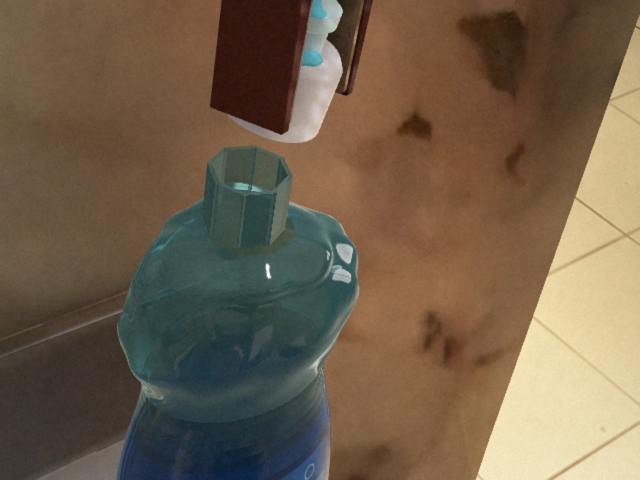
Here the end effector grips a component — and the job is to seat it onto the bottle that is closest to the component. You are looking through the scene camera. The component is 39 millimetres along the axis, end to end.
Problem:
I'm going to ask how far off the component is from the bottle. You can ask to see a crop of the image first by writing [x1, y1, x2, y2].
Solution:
[100, 0, 400, 300]
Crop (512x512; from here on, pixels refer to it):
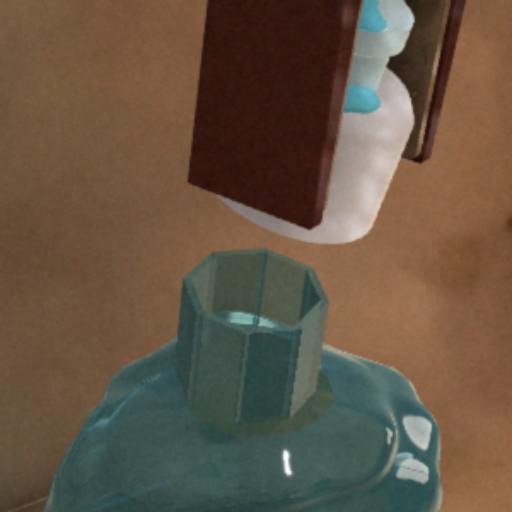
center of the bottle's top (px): (256, 289)
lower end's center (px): (289, 190)
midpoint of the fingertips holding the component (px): (314, 164)
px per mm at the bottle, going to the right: 5.8
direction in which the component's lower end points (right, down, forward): [-0.35, 0.77, 0.54]
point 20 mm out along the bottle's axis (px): (267, 194)
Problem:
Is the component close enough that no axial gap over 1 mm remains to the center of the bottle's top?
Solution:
no
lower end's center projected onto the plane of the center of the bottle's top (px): (278, 272)
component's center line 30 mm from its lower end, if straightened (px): (309, 37)
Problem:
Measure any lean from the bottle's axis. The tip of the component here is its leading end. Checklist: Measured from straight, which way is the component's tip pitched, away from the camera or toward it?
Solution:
The tip is pitched 5° toward the camera.
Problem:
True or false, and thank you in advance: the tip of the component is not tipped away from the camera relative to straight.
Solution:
True
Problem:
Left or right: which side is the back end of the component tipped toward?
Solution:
Right
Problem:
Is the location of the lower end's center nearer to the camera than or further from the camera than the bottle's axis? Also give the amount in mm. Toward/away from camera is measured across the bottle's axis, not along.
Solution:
further, 5.8 mm
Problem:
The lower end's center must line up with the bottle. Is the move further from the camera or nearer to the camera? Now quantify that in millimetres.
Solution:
nearer, 5.8 mm
